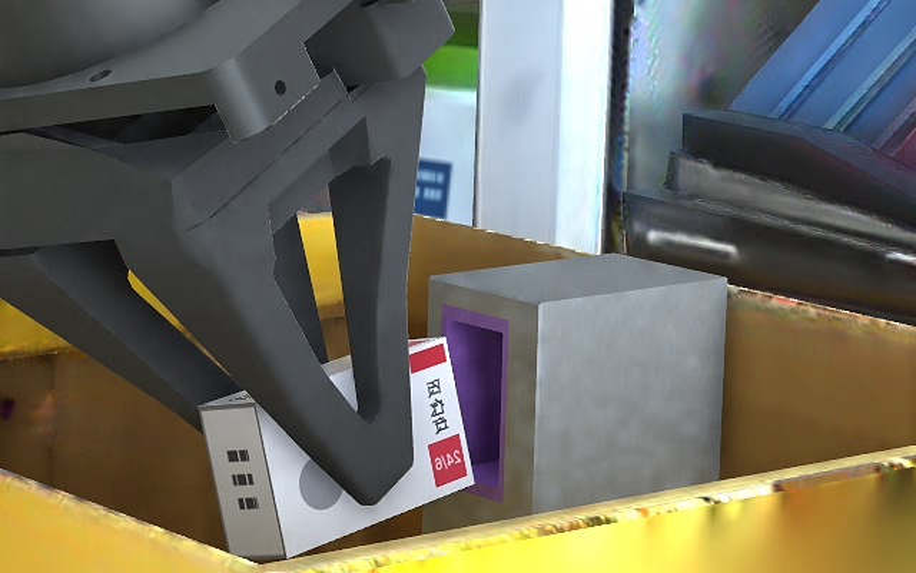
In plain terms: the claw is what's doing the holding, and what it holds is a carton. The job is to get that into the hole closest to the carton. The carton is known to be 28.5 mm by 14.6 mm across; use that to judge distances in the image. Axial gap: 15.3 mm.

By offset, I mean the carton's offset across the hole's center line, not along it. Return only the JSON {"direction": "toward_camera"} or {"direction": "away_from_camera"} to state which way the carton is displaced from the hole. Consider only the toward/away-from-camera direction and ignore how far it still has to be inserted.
{"direction": "toward_camera"}
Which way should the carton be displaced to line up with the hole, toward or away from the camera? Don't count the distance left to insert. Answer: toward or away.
away
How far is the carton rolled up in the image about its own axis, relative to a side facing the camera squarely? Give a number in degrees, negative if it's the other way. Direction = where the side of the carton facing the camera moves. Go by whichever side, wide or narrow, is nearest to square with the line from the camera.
-12
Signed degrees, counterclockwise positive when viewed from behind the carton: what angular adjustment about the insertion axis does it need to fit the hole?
-12
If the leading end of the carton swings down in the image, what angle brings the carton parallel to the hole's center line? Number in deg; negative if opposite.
8
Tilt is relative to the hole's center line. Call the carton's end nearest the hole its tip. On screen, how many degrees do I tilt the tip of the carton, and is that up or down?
8°, down
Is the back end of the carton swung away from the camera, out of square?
No
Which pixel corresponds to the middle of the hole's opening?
(472, 403)
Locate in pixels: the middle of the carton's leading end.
(434, 411)
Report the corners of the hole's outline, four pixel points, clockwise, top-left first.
(446, 318), (503, 332), (498, 488), (442, 471)
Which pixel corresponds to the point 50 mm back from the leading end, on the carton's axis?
(256, 476)
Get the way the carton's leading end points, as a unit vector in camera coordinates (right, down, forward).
[0.63, -0.21, 0.75]
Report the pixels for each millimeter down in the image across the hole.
5.2
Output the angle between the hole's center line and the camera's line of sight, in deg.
50°
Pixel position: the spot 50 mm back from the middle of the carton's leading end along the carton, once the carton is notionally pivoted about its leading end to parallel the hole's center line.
(222, 445)
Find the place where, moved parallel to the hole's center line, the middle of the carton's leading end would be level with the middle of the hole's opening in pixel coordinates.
(495, 401)
